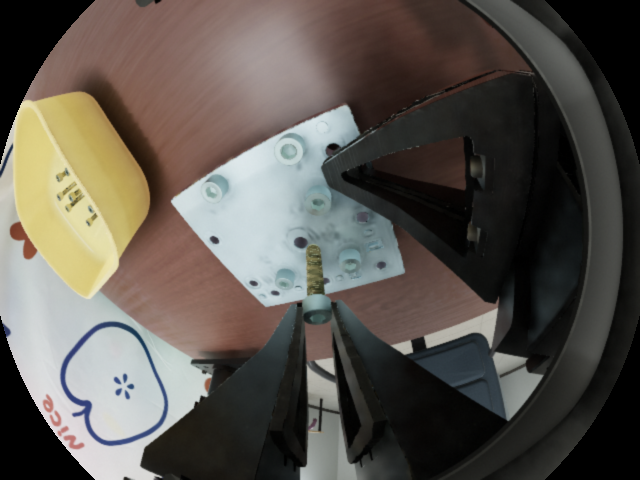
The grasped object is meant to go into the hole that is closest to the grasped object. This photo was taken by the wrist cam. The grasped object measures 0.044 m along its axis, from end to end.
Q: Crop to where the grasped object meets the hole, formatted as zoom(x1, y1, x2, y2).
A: zoom(260, 200, 360, 300)
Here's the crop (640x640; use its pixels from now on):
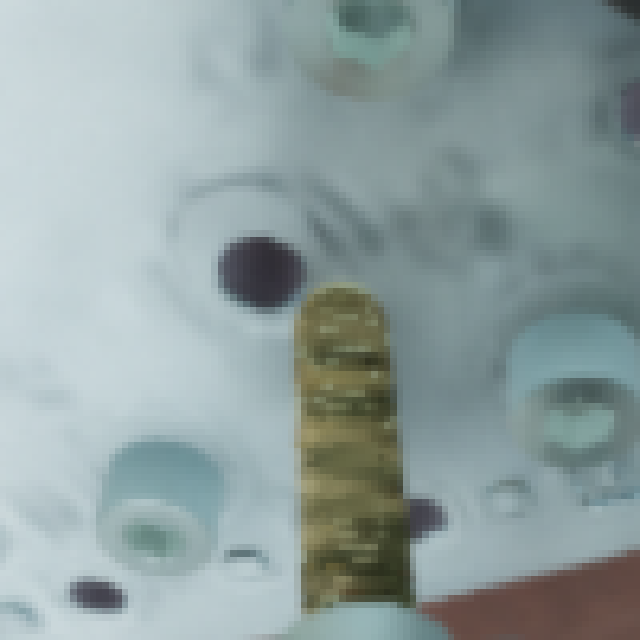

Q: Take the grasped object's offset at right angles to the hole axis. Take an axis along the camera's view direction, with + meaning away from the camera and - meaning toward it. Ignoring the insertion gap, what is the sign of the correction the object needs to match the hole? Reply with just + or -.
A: +

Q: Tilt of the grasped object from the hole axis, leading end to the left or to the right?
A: Left

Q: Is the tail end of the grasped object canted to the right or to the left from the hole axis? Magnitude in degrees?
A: Right, 6°
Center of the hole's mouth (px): (261, 274)
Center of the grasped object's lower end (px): (342, 307)
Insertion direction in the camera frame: [0.05, -0.64, 0.77]
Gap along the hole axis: 7.7 mm
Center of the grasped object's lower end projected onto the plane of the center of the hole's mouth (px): (348, 250)
